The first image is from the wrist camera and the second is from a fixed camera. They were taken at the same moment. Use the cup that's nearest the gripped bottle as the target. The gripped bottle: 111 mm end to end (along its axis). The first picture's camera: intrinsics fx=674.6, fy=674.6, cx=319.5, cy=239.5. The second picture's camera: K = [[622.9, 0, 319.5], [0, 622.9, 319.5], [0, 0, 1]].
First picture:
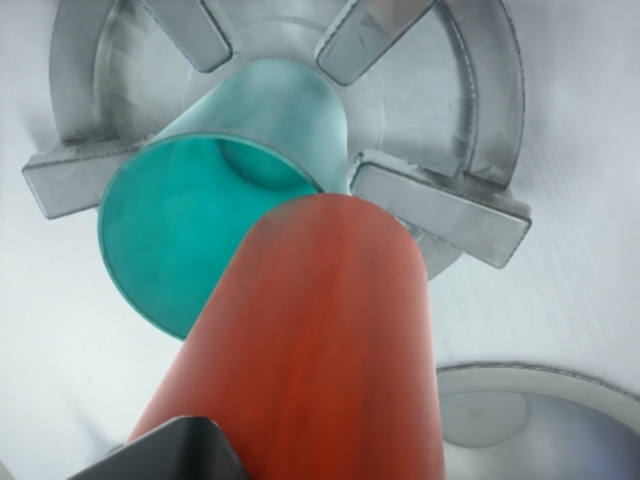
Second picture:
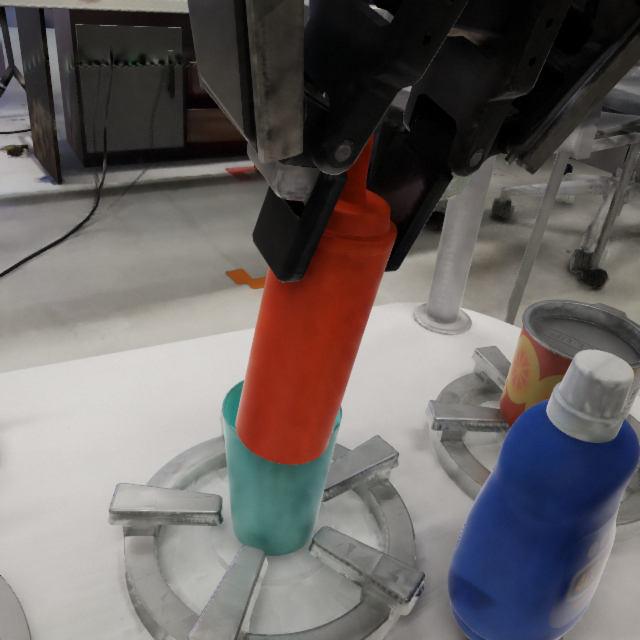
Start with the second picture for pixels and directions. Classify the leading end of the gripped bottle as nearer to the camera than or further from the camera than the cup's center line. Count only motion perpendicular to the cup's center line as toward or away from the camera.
nearer
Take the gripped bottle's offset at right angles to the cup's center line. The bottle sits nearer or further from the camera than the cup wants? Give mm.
Nearer, 21.2 mm.
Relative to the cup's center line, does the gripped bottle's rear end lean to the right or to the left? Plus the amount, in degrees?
right, 8°
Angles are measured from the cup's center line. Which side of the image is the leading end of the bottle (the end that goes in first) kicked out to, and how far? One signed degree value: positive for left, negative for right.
8°
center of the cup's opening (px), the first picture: x=220, y=253
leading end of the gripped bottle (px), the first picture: x=329, y=285
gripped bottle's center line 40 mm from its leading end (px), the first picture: x=301, y=426
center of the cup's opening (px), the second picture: x=282, y=407
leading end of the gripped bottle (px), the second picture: x=282, y=430
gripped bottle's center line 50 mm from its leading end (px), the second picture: x=314, y=315
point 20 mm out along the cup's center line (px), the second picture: x=285, y=366
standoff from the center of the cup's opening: 0.0065 m
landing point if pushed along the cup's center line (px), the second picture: x=281, y=443
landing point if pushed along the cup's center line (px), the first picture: x=332, y=266
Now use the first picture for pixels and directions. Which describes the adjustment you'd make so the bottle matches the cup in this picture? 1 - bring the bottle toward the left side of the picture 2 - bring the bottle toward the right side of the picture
1
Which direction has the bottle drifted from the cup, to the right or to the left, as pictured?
It has drifted to the right.
